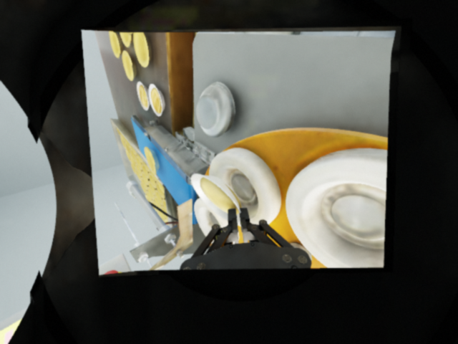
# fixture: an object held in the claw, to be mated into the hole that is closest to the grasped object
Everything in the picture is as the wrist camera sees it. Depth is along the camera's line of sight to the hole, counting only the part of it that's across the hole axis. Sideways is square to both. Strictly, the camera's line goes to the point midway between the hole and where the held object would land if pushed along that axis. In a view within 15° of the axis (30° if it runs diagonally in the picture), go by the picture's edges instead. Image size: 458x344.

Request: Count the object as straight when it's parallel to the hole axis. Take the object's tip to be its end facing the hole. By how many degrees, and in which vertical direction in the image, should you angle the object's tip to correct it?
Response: 17° down

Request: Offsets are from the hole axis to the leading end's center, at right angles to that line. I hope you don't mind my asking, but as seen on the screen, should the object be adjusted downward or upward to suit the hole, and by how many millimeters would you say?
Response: Downward, 9.6 mm

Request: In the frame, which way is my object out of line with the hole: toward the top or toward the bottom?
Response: top

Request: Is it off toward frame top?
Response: Yes

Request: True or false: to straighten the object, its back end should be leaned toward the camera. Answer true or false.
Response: true
